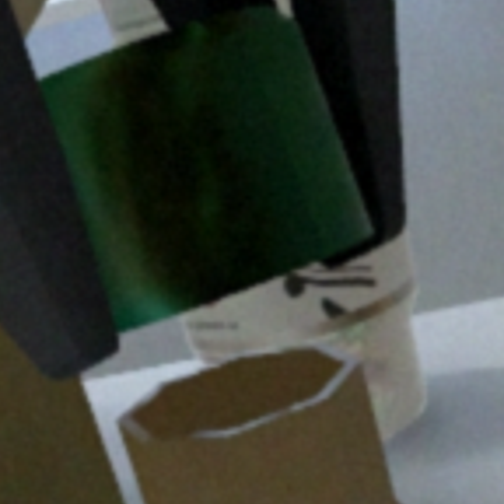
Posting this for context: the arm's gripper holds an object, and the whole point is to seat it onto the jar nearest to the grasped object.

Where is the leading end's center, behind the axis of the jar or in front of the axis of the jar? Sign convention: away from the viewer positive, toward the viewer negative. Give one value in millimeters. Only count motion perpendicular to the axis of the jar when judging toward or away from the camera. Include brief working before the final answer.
Leading end at (223, 286), jar at (236, 388)
Gap along the axis ≈ 11.5 mm
Pushed straight on, it lands at (254, 392)
Its miss has a component of 8.8 px toward the viewer
Scale that way ≈ 2.79 px/mm
Offset = 8.8 / 2.79 = 3.2 mm
=> -3.2

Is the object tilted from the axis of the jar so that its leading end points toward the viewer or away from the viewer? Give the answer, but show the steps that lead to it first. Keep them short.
If it were straight, the object would be seen about 77° from end-on
It's seen about 86° from end-on
Its rear end leans 86 - 77 = 9° away from the viewer, so its leading end points toward the viewer
=> toward

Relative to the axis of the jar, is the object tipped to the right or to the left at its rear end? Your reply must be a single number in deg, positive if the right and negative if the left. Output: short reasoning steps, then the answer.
Leading end at (223, 286)
20 mm back along its center line: (148, 88)
If it were straight, that would be at (162, 83)
The difference has a component of 15.6 px to the left
At about 10.5 px/mm, that's 15.6 / 10.5 = 1.5 mm
Its rear end leans asin(1.5 / 20) = 4° that way, so its leading end points to the right
=> -4

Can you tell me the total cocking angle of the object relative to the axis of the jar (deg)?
10

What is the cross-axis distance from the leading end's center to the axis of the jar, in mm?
3.6
